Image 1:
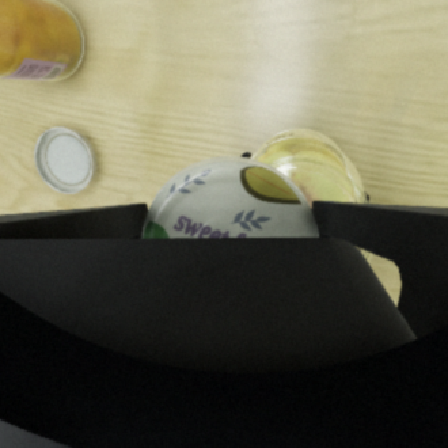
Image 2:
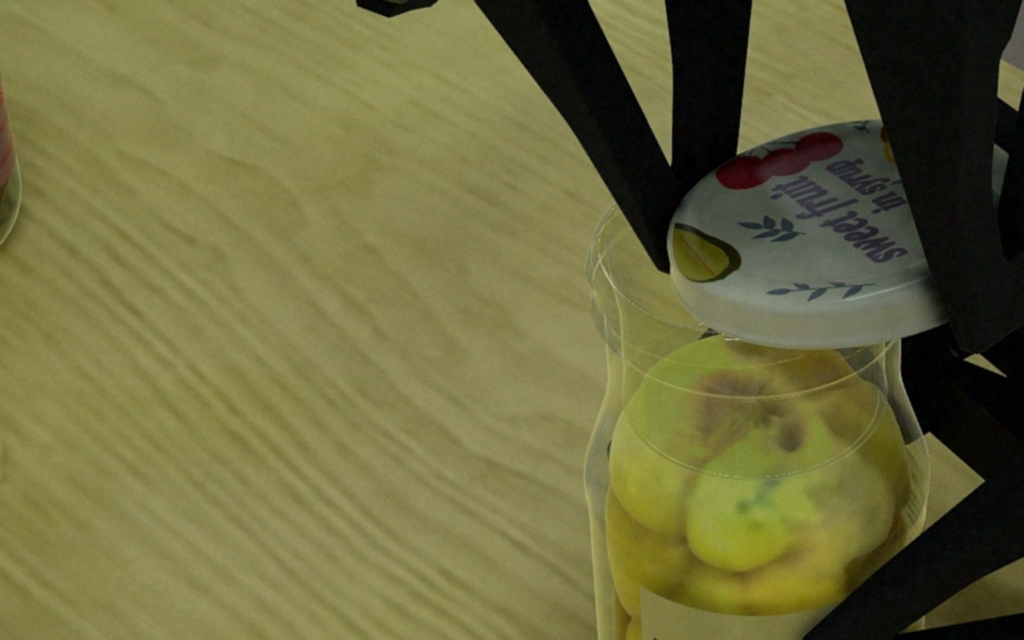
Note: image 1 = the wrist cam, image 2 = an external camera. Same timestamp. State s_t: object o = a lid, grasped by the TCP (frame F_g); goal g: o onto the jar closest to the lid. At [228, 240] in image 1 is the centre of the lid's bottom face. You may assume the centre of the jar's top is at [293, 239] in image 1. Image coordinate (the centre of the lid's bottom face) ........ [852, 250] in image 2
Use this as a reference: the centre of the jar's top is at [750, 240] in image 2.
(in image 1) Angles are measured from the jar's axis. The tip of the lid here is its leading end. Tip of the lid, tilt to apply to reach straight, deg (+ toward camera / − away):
2.6°
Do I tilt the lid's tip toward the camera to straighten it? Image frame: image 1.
Yes.
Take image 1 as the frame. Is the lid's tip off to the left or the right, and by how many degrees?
The left, 9.6°
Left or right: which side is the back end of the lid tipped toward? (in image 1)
Right
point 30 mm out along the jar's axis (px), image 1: [291, 280]
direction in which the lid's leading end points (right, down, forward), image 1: [0.09, -0.28, 0.96]
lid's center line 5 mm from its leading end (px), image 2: [847, 223]
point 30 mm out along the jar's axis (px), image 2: [747, 91]
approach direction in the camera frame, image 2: [0.07, 0.79, 0.61]
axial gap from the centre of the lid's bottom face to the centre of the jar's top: 8.2 mm
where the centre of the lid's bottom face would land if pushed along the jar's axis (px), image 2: [852, 290]
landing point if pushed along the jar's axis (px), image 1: [233, 232]
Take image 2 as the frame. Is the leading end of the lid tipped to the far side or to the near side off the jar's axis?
near side
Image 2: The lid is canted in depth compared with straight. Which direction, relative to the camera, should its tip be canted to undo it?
Away from the camera
